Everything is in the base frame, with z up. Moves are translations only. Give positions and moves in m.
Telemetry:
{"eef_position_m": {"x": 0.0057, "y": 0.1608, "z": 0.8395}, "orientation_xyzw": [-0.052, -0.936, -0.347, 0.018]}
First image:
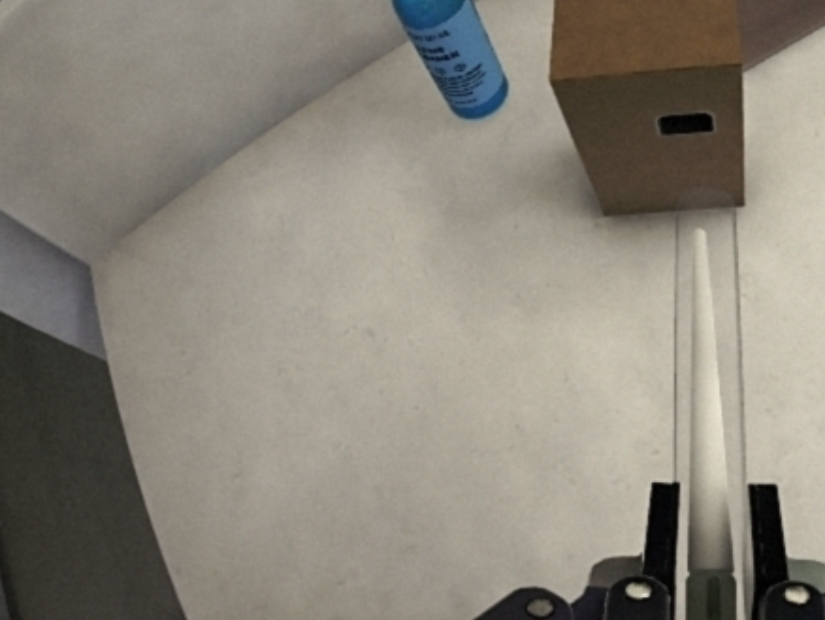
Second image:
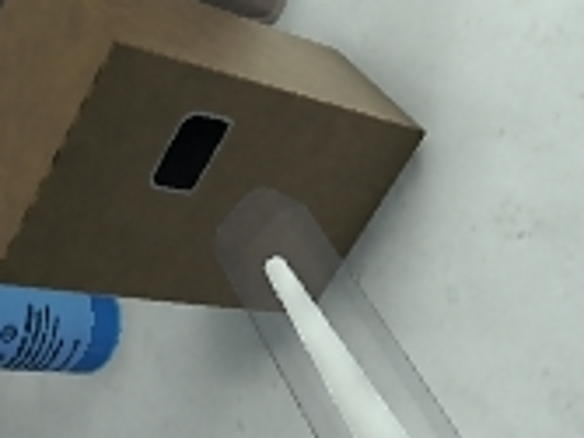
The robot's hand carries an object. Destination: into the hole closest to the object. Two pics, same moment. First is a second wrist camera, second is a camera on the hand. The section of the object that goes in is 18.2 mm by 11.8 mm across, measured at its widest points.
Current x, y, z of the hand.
{"x": 0.0057, "y": 0.1608, "z": 0.8395}
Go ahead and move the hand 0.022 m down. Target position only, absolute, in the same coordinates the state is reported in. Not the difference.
{"x": 0.0057, "y": 0.1608, "z": 0.8175}
